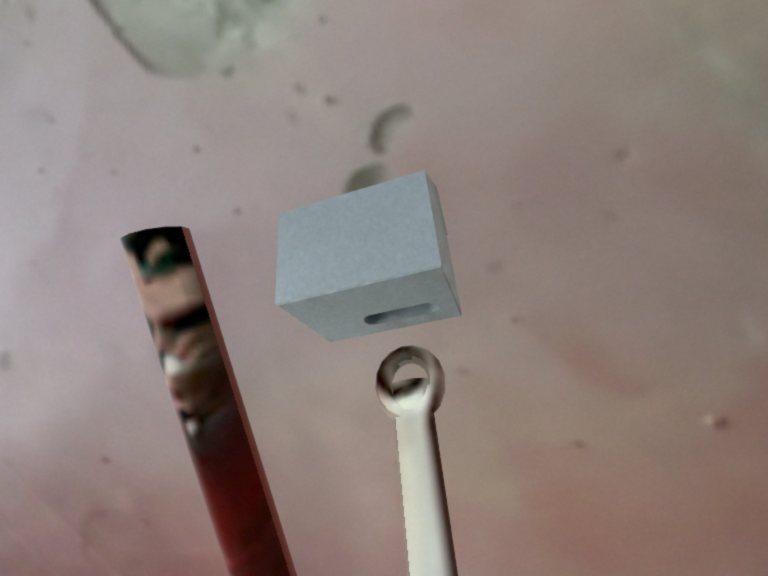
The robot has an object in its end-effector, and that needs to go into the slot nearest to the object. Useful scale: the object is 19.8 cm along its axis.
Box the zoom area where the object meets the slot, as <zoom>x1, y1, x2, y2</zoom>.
<zoom>230, 160, 630, 560</zoom>
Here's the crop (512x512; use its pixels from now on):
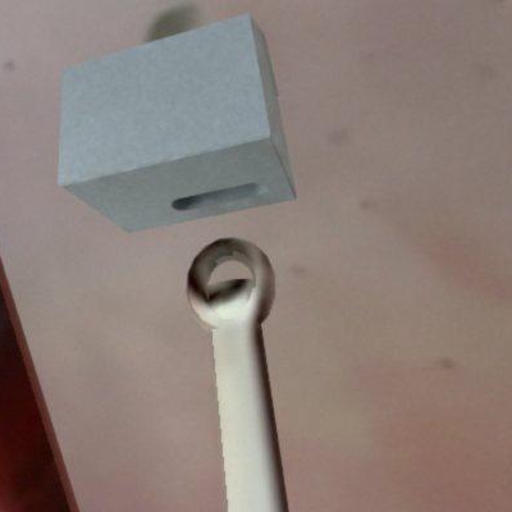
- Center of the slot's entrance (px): (218, 197)
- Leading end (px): (223, 237)
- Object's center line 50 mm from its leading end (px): (244, 420)
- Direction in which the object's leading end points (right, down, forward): [-0.07, -0.82, 0.57]
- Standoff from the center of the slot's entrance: 10.0 mm
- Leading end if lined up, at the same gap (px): (222, 229)
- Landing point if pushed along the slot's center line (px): (219, 206)

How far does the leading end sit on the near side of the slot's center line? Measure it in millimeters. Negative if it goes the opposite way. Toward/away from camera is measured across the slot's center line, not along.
-7.3

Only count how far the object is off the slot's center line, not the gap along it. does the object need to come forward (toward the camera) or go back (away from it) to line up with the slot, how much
forward, 7.3 mm

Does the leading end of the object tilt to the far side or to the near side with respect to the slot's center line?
Far side

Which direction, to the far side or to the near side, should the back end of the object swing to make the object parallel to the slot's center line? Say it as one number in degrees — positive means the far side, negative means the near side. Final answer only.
7
